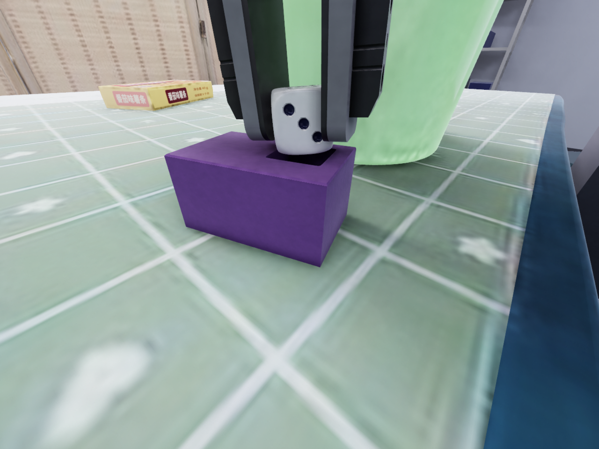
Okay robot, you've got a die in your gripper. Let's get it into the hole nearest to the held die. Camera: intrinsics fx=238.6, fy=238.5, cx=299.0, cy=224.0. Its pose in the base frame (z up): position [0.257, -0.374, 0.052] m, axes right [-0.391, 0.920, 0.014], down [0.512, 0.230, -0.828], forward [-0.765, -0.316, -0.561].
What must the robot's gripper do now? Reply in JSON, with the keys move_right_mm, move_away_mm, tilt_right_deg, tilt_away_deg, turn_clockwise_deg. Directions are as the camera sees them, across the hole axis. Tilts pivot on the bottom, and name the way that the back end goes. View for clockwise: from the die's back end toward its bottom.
{"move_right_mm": -0.6, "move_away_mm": -1.4, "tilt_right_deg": 5, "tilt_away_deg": -2, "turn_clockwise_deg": 24}
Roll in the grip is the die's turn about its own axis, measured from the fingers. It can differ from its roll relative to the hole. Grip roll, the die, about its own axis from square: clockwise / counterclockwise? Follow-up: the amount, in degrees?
counterclockwise, 19.9°
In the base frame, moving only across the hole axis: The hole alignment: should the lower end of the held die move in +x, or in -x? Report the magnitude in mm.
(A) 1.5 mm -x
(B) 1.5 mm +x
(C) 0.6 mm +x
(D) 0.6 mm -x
B
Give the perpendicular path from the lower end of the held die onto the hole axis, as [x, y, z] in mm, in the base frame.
[1.5, 0.0, 0.0]
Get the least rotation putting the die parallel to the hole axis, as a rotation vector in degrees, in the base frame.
[-5, 0, 0]
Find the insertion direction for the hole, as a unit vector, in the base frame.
[0.00, 0.00, -1.00]
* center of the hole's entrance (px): (302, 153)
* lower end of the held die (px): (304, 147)
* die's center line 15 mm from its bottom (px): (301, 96)
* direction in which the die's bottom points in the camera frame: [0.06, 0.85, 0.53]
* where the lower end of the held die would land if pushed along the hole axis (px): (304, 151)
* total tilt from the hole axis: 4.9°
